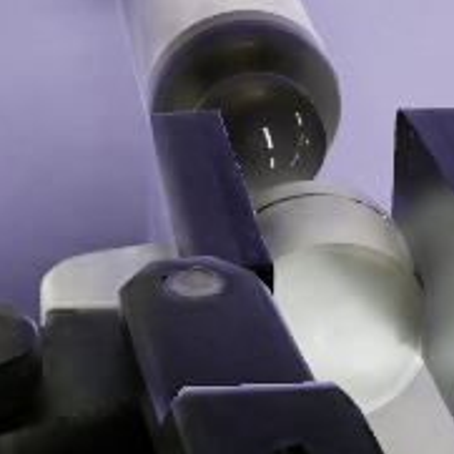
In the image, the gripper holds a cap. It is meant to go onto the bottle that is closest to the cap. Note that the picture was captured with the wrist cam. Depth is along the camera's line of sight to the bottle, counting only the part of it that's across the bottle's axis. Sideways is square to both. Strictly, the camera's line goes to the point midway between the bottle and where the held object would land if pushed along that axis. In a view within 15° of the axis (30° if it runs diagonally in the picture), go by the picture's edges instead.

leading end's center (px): (303, 270)
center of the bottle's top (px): (259, 150)
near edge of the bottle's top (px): (238, 93)
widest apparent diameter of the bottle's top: 137 px
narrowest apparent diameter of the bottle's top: 118 px
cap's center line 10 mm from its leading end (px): (322, 318)
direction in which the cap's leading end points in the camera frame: [-0.04, -0.40, 0.92]
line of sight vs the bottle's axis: 30.0°
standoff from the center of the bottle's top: 24.2 mm
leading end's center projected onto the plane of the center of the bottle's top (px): (263, 161)
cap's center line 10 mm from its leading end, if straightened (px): (323, 324)
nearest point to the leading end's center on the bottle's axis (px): (299, 258)
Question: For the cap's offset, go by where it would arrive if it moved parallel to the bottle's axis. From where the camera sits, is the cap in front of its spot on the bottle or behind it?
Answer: behind
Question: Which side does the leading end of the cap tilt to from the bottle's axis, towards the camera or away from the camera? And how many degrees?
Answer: away, 3.7°
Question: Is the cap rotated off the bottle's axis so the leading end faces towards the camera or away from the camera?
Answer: away
